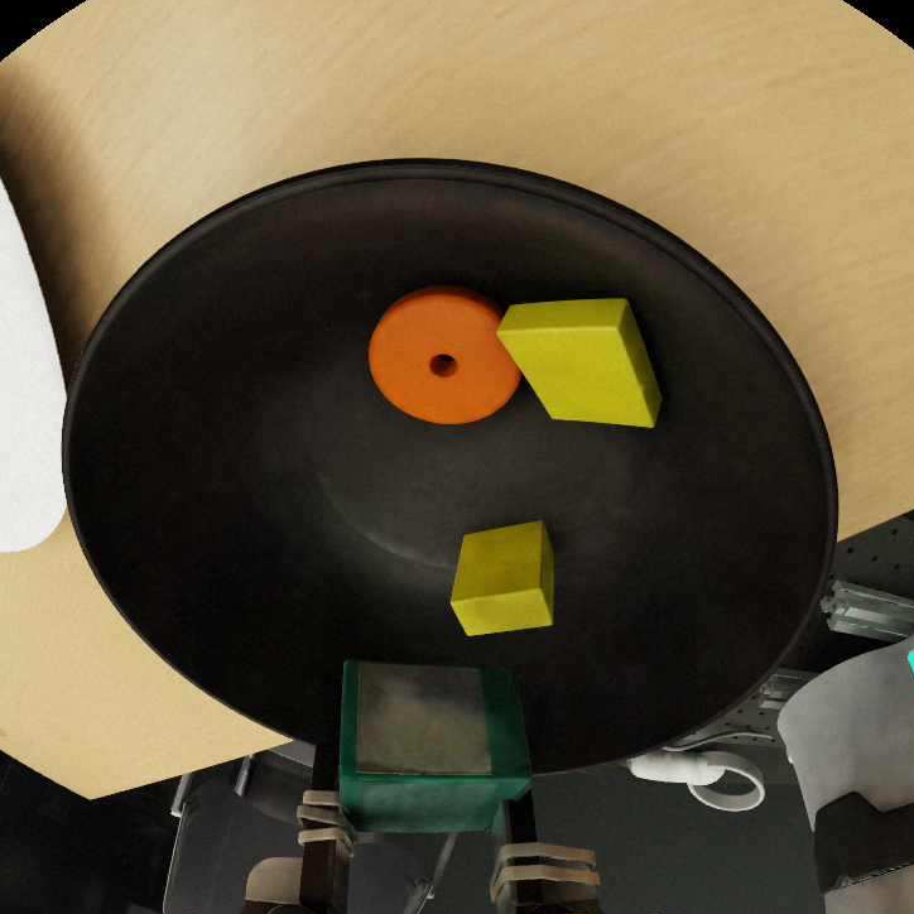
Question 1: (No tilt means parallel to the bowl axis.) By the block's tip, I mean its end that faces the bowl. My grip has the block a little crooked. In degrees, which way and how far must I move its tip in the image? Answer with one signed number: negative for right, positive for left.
-10°

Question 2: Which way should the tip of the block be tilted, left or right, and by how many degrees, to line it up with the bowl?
Right, 10 degrees

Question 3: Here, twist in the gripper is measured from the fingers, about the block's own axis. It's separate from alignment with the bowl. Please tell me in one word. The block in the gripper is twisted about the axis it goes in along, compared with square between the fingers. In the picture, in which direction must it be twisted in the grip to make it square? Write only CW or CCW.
CCW

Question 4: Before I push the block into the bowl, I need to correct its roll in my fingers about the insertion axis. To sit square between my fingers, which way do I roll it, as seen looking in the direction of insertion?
Counterclockwise

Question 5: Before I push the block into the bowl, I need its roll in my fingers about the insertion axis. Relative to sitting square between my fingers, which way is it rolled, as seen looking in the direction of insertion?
Clockwise

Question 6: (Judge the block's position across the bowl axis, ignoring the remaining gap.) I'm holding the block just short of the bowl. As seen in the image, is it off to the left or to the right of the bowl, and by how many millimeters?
To the right, 3 mm

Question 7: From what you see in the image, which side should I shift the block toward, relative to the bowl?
The left

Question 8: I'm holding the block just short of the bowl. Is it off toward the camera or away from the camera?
It's off away from the camera.

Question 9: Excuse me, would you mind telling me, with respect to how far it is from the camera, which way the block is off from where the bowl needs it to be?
Too far from the camera

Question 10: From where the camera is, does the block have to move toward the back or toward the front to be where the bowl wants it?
front
